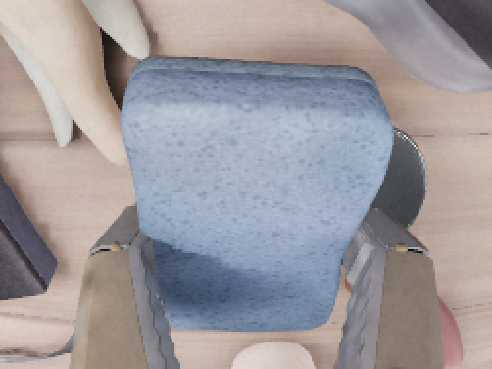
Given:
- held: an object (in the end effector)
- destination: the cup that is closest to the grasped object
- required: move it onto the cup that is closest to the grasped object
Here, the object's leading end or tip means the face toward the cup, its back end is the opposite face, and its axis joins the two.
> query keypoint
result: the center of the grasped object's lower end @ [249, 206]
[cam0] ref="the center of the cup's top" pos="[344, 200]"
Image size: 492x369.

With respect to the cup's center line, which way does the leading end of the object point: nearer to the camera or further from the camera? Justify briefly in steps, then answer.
If it were straight, the object would be seen about 36° from end-on
It's seen about 51° from end-on
Its back end leans 51 - 36 = 15° further from the camera, so its leading end points nearer to the camera
=> Nearer
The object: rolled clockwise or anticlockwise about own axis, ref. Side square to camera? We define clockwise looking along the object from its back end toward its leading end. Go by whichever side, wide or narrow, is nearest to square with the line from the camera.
Clockwise
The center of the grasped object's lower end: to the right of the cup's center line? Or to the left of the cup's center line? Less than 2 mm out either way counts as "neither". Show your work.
Leading end at [249, 206], cup at [344, 200]
Gap along the axis ≈ 16.3 mm
Pushed straight on, it lands at [248, 178]
Its miss has a component of 89.4 px to the left
Scale that way ≈ 2.81 px/mm
Offset = 89.4 / 2.81 = 31.8 mm
=> Left
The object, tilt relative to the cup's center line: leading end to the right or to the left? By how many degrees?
Right, 4°
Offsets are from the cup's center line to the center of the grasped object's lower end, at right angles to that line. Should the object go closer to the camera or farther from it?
Farther
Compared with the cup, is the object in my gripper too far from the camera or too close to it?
It's too close to the camera.
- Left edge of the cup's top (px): [256, 221]
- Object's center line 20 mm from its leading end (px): [251, 259]
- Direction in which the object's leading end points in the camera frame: [0.01, -0.65, 0.76]
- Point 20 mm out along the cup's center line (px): [356, 235]
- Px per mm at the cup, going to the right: 2.7
